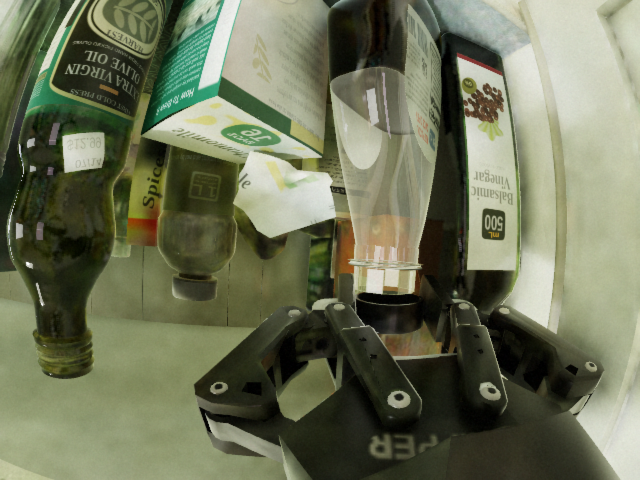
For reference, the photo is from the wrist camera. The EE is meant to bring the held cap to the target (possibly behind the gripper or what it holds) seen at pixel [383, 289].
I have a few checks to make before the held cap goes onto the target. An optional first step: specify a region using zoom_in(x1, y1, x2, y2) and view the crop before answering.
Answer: zoom_in(340, 240, 460, 360)
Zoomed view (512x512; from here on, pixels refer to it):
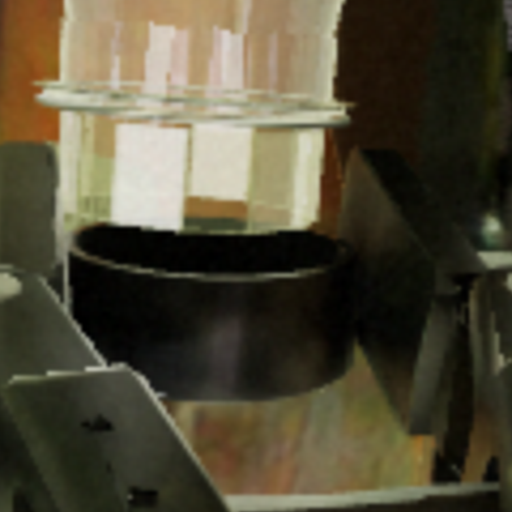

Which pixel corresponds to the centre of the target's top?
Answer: [185, 212]

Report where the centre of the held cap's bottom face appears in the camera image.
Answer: [208, 241]

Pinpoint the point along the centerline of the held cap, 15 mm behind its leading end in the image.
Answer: [202, 354]

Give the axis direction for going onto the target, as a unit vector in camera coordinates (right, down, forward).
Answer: [0.07, -1.00, 0.01]

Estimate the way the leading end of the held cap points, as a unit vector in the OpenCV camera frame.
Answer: [0.01, -1.00, -0.03]

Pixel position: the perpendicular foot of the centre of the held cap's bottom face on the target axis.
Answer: [182, 239]

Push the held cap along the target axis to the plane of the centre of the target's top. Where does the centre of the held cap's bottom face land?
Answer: [211, 214]

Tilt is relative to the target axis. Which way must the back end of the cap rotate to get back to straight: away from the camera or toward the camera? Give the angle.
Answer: Toward the camera, 3°

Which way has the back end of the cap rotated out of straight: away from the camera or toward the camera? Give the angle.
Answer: Away from the camera, 3°
